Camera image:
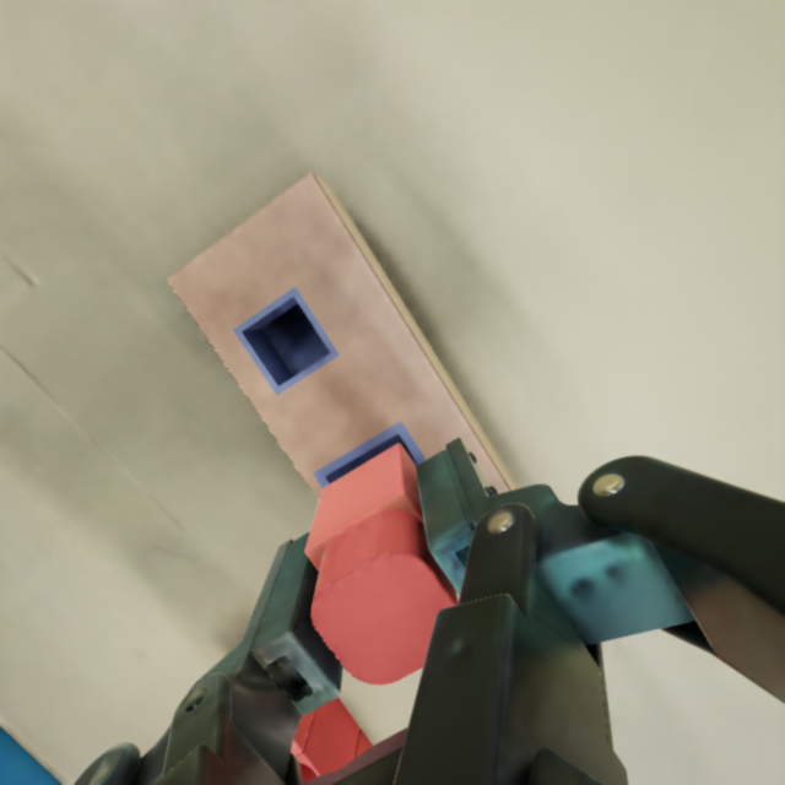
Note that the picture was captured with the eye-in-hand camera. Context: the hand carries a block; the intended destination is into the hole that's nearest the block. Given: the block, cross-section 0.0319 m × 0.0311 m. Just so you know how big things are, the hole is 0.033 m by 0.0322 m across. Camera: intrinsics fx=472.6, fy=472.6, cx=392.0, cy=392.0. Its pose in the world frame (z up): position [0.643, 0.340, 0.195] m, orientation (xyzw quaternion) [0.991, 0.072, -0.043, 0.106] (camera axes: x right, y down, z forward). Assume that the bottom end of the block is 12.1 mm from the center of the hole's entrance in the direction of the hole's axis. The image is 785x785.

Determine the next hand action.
Tilt the block's back end 7° to the left, pivoting on its leading end. Shift the block 0.001 m to the left and 0.002 m further from the camera. Then guide it straight in.

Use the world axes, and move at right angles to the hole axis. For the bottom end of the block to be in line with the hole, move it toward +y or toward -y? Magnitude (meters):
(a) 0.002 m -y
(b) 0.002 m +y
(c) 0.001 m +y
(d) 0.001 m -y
a

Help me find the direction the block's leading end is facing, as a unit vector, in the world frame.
[-0.12, 0.00, -0.99]

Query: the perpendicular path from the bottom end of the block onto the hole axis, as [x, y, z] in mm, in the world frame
[-1.2, -1.7, 0.0]

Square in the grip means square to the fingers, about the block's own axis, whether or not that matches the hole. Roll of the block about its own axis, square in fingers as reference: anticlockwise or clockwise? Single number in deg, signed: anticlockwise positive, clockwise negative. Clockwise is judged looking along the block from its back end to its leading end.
-1

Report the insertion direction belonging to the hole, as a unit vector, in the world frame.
[0.00, 0.00, -1.00]
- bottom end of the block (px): (385, 502)
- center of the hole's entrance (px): (385, 492)
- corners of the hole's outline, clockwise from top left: (324, 476), (398, 433), (446, 508), (373, 548)
